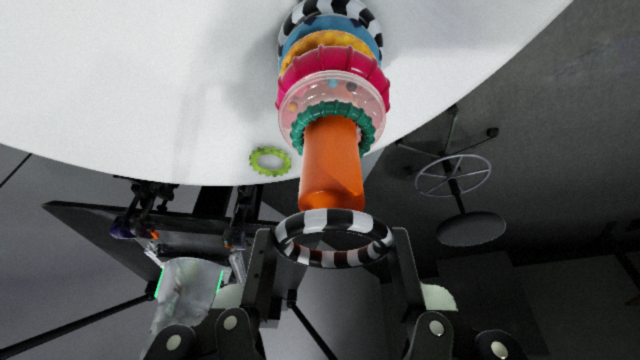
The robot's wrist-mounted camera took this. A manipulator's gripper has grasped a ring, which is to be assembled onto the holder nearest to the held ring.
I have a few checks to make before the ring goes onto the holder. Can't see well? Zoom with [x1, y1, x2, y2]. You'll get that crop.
[270, 100, 450, 280]
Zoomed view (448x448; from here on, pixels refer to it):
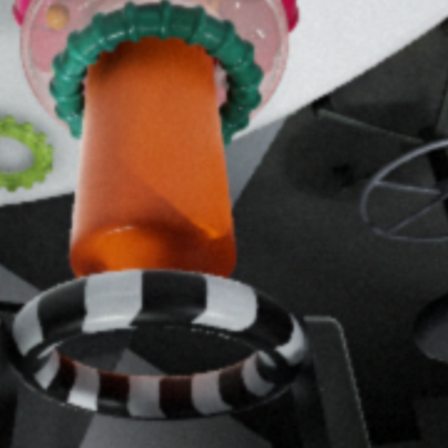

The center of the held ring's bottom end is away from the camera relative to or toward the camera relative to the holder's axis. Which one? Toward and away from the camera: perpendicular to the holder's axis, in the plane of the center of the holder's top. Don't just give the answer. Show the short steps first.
Leading end at (153, 332), holder at (152, 272)
Gap along the axis ≈ 19.7 mm
Pushed straight on, it lands at (152, 252)
Its miss has a component of 20.0 px toward the camera
Scale that way ≈ 2.18 px/mm
Offset = 20.0 / 2.18 = 9.2 mm
Answer: toward

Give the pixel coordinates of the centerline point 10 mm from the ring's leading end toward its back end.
(153, 378)

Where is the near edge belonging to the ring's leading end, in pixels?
(152, 262)

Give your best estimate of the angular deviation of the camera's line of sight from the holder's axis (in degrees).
60°

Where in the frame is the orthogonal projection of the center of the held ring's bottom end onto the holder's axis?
(153, 349)
